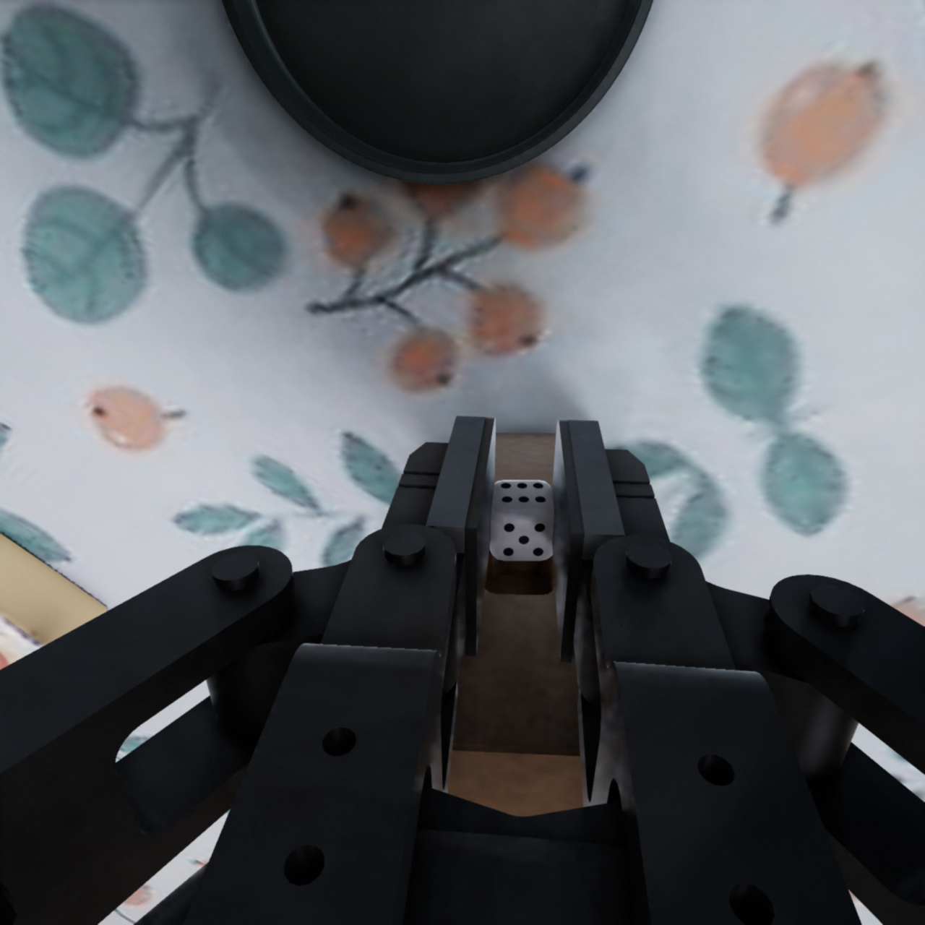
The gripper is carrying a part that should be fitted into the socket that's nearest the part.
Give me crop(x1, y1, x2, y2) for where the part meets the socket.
crop(440, 450, 640, 650)
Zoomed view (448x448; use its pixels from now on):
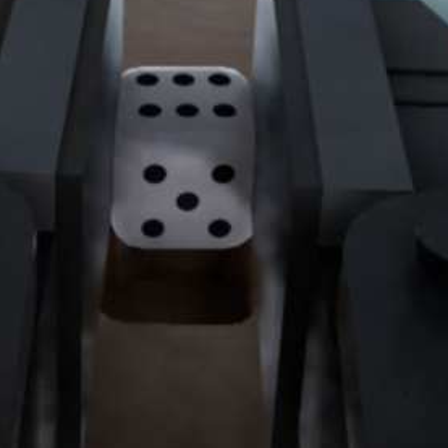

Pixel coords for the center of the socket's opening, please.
(175, 270)

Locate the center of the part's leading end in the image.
(179, 215)

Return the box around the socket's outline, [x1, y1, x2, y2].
[93, 219, 258, 326]

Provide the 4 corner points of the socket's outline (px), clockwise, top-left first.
(100, 219), (251, 223), (258, 326), (93, 321)

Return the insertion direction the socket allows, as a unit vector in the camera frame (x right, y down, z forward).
[0.03, 0.86, 0.51]

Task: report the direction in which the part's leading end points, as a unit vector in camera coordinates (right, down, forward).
[0.01, 0.86, 0.51]

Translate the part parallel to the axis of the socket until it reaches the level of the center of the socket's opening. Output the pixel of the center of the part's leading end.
(177, 306)

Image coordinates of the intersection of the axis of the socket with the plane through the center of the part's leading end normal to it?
(177, 181)

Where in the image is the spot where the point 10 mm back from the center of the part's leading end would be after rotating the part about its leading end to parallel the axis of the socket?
(181, 117)

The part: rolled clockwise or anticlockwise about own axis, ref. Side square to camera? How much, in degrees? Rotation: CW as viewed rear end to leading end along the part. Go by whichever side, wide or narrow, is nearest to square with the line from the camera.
anticlockwise, 5.3°

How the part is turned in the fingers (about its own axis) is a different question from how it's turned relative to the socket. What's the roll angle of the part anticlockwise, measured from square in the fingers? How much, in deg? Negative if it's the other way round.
+4.6

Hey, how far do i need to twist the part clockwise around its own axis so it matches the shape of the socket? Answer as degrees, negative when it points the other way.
+3.5

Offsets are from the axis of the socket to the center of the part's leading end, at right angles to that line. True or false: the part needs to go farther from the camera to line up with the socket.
True

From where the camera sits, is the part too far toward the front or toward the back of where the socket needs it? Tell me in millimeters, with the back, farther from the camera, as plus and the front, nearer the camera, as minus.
-4.9 mm

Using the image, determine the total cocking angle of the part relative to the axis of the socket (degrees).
1.2°
